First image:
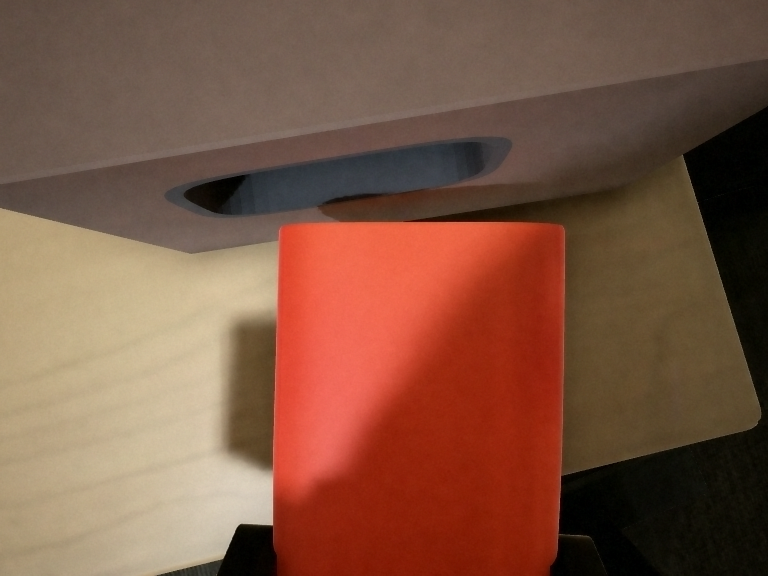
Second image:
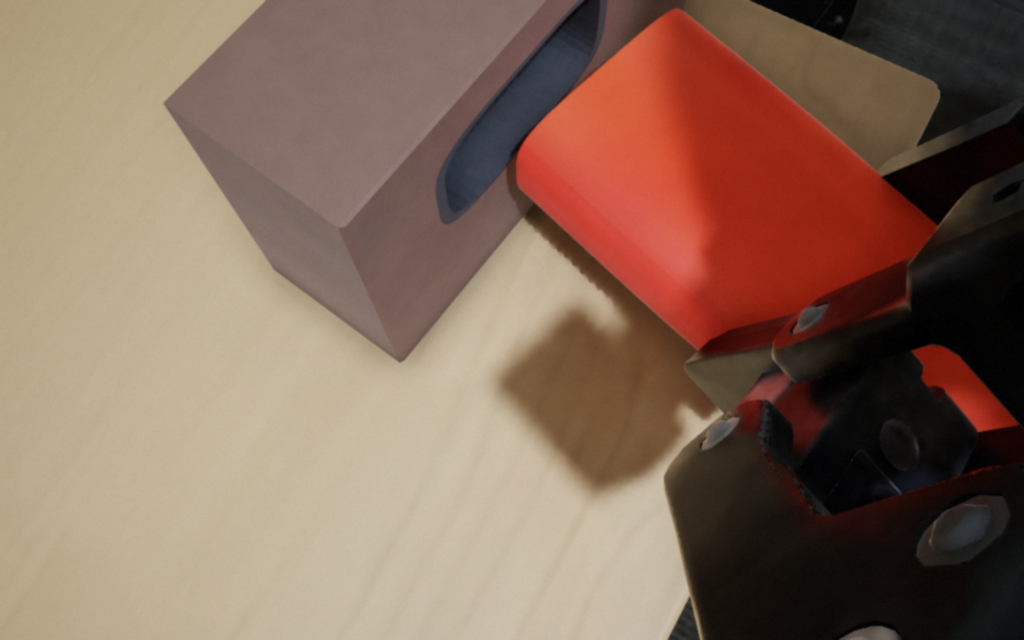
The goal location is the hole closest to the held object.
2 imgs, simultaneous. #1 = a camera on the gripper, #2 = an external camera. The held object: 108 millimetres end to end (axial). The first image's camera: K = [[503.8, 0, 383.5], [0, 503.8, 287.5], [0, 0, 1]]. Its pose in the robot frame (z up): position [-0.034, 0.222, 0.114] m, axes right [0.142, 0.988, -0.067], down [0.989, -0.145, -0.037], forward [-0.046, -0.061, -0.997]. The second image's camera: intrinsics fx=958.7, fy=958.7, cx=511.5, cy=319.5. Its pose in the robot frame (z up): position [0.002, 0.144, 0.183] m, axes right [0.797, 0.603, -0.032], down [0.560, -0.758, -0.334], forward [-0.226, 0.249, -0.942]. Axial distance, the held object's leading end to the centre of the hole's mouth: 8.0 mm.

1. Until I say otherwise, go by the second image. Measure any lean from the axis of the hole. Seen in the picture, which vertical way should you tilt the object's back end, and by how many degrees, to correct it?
Up, 8°
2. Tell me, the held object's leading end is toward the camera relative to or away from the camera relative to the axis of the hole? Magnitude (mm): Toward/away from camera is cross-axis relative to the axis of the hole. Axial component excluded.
away, 8 mm
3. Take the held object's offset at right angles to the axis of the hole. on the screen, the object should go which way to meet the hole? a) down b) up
a
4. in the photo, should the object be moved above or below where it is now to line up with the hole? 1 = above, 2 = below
2
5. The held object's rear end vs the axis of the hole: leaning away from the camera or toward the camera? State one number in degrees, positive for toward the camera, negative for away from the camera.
4
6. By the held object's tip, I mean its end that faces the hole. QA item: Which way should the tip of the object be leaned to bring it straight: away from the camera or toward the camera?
The tip should be leaned 4° toward the camera.
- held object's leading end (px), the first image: (418, 230)
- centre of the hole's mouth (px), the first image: (342, 183)
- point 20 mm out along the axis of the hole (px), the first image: (361, 319)
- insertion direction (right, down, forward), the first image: [-0.14, -0.99, 0.05]
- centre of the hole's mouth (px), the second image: (525, 105)
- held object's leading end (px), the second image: (597, 98)
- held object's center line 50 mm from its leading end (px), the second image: (819, 288)
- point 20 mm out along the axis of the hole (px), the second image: (621, 166)
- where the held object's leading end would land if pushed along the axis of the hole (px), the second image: (560, 74)
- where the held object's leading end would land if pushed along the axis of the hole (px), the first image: (411, 178)
